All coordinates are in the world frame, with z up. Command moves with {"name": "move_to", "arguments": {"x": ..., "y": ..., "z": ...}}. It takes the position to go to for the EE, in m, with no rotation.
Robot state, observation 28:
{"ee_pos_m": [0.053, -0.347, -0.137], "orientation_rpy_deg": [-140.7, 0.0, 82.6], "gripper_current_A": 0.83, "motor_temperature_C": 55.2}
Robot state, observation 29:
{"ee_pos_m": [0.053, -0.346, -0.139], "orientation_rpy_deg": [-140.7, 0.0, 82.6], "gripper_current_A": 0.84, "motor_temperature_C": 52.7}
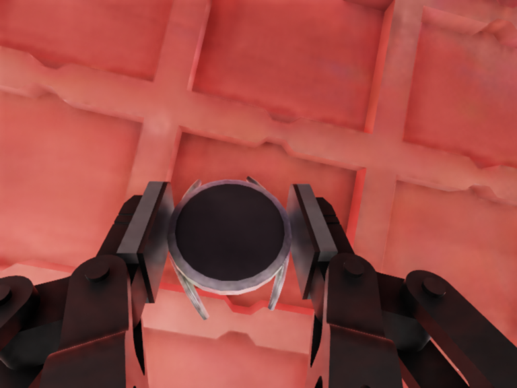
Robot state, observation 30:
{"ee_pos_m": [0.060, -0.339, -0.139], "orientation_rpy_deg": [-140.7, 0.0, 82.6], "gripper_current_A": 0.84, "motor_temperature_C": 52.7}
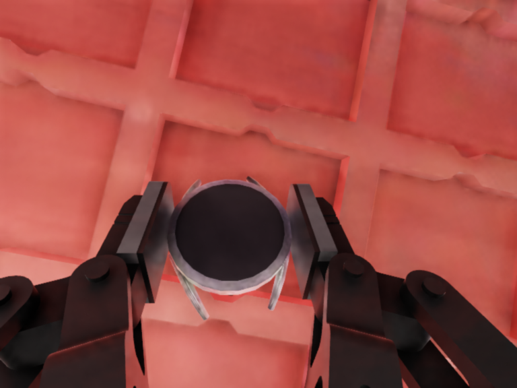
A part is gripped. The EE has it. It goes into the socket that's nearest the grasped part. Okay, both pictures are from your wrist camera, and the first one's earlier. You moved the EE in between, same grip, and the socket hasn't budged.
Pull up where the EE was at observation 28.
[0.053, -0.347, -0.137]
